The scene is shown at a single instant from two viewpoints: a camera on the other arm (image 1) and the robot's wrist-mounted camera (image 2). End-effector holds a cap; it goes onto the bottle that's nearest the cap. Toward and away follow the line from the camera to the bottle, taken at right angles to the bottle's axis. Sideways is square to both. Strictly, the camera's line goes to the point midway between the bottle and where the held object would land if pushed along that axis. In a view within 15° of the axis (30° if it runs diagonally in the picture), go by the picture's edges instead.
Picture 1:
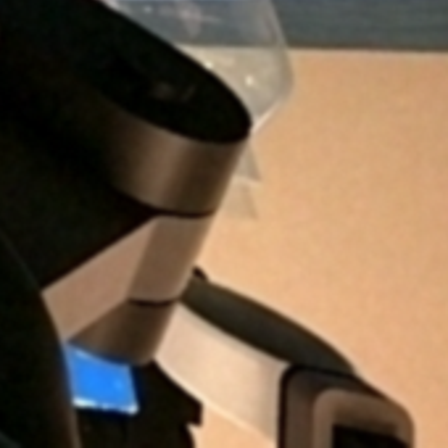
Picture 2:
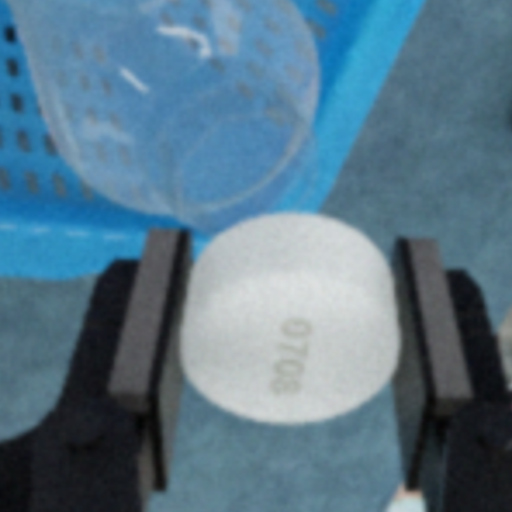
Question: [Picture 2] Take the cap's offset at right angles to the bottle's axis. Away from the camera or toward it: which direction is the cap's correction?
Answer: Toward the camera.
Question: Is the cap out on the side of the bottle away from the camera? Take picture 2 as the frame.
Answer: Yes
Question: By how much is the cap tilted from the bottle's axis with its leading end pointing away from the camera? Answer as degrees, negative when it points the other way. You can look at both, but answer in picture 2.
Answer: 10
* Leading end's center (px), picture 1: (251, 321)
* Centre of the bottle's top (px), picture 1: (180, 206)
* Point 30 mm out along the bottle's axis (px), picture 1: (222, 364)
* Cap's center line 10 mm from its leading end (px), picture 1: (249, 367)
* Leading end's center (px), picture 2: (291, 287)
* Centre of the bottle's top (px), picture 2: (249, 178)
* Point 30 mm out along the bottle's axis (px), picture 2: (317, 275)
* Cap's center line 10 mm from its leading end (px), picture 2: (291, 328)
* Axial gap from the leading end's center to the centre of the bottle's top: 2.0 cm
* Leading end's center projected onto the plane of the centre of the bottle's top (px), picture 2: (249, 223)
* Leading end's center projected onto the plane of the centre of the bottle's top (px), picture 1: (221, 216)
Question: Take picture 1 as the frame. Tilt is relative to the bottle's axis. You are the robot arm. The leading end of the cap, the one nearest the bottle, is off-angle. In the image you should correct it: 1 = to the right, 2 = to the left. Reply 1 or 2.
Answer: 2
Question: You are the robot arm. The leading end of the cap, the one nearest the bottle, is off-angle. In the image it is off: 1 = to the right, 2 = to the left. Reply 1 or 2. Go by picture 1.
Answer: 1
